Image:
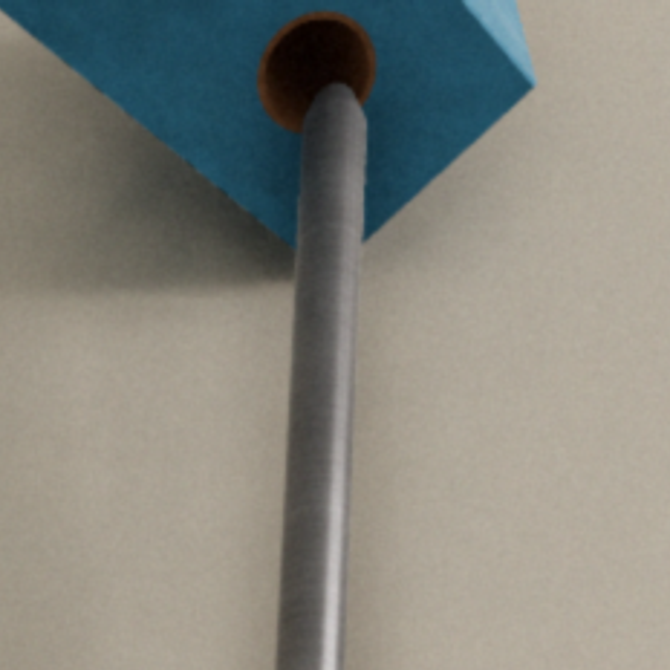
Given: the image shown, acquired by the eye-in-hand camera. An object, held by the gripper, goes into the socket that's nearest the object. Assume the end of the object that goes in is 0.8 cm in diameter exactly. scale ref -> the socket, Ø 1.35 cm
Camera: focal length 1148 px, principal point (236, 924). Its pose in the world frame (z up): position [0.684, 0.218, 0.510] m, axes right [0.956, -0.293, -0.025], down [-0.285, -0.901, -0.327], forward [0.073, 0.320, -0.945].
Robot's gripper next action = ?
Swing the object's back end 10° right and 6° to the near side, pivoting on its leading end. Then guide it straight in.
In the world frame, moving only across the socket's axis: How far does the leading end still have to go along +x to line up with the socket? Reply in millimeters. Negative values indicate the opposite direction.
-1.8
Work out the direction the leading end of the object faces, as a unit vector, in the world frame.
[0.35, 0.93, 0.14]
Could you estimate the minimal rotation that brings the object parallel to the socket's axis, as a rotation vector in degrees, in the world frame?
[-8, 2, 9]
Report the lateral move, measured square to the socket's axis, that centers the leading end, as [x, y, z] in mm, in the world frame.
[-1.8, 0.4, 0.0]
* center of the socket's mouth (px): (316, 75)
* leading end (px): (335, 99)
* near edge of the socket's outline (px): (307, 21)
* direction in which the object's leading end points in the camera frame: [0.05, -0.98, 0.19]
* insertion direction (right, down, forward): [-0.09, -0.94, 0.33]
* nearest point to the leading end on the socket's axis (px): (320, 100)
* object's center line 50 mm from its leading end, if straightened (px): (390, 413)
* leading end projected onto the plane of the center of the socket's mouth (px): (331, 74)
